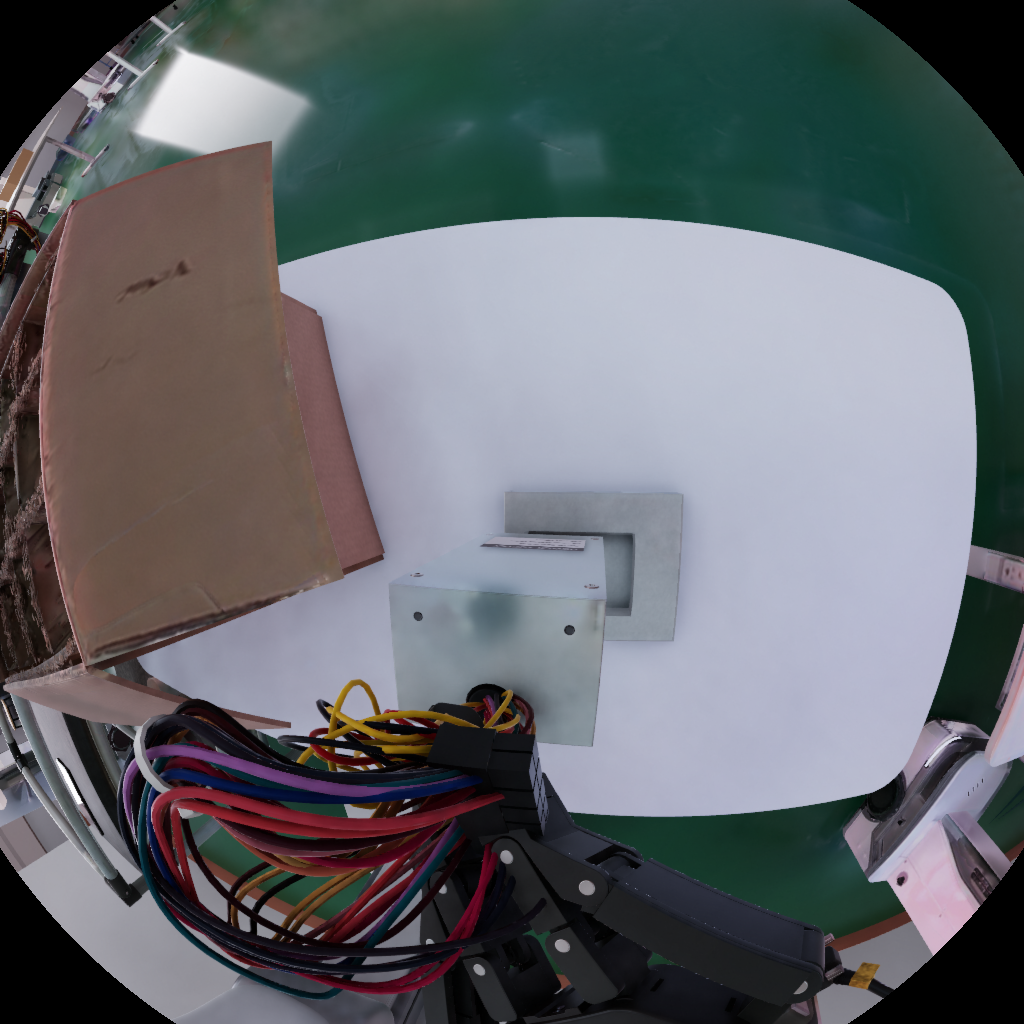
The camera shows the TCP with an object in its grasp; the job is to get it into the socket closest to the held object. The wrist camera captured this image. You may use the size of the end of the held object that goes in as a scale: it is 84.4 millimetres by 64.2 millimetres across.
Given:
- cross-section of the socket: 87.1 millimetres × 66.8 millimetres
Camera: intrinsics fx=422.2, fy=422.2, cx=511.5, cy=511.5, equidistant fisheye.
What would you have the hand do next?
Shift the object 24.4 mm right and 3.2 mm down in the image. Then guide it straight in.
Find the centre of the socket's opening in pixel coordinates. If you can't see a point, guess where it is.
(578, 574)
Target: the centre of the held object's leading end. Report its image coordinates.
(542, 578)
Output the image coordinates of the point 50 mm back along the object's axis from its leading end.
(531, 598)
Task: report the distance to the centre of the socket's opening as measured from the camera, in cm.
33.1 cm
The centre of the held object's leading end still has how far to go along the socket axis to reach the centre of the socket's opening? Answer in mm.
Unclear when looking along the axis: about 24 to 59 mm. A side view would settle it.
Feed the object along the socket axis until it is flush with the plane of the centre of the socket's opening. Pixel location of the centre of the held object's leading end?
(547, 569)
